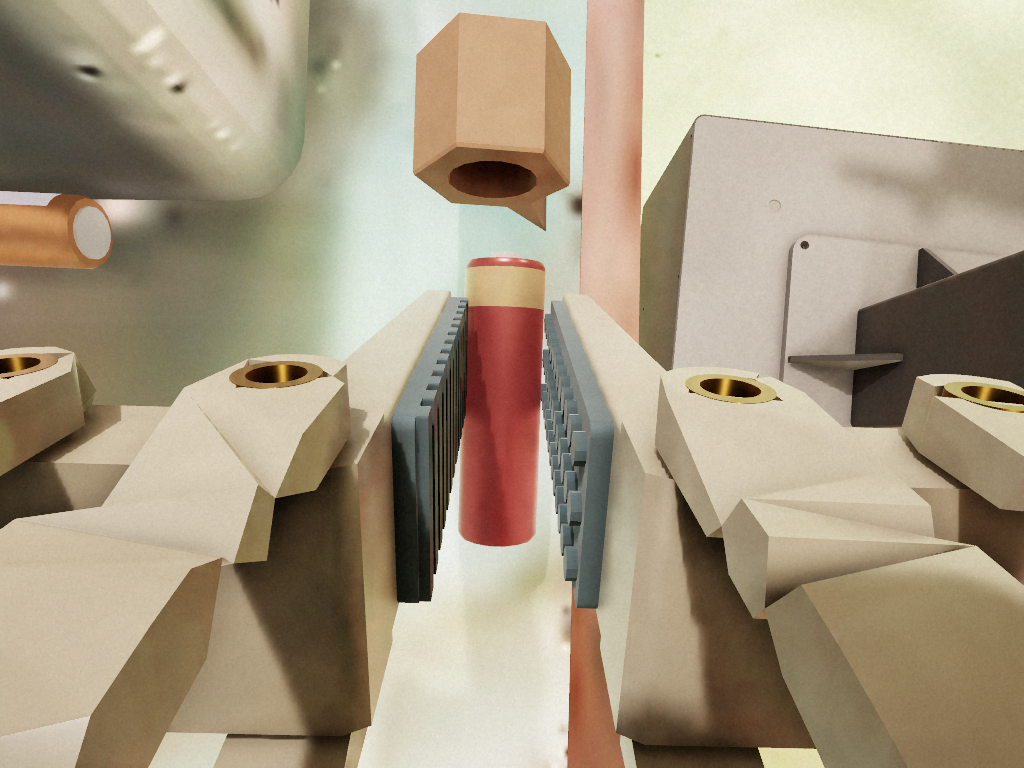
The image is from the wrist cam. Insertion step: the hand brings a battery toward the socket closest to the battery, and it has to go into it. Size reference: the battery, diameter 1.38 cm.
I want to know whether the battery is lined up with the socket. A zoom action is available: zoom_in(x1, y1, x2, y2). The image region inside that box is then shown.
zoom_in(230, 100, 760, 630)
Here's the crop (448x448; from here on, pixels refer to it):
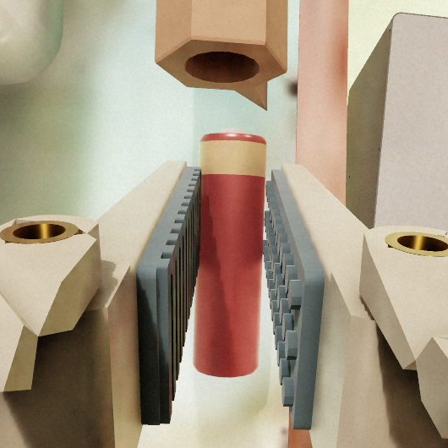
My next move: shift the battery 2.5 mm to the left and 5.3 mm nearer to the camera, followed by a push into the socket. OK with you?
No. Swing the battery's rear end 8 degrees nearer to the camera, pivoting on its leading end. Then make that move, and slide it straight in.
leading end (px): x=233, y=129
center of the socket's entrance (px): x=222, y=68
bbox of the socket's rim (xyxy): [183, 51, 259, 82]
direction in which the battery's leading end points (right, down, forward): [0.03, -1.00, -0.05]
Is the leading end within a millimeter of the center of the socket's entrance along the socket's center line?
no
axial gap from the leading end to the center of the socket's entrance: 10.7 mm
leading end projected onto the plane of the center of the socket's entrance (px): x=234, y=79
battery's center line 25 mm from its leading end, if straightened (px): x=231, y=251
